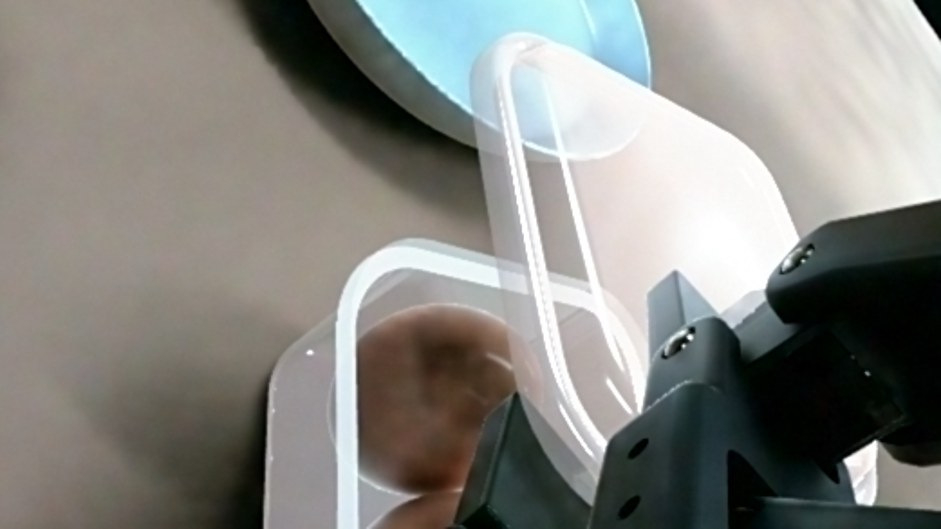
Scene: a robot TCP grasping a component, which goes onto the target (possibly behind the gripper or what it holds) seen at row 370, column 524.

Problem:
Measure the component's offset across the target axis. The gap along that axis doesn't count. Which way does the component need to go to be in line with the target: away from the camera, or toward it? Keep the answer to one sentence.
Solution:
It needs to go toward the camera.
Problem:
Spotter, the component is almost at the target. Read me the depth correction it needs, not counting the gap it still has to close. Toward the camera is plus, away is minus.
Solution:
+6.6 mm
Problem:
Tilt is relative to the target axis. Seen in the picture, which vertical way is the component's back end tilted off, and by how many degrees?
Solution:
Up, 6°
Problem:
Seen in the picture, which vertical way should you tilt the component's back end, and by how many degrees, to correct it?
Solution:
Down, 6°
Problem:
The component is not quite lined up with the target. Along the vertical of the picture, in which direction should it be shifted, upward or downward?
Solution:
Downward
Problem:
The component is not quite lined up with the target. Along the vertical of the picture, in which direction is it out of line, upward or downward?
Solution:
Upward
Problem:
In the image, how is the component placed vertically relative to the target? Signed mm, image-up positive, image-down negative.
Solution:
+2.8 mm
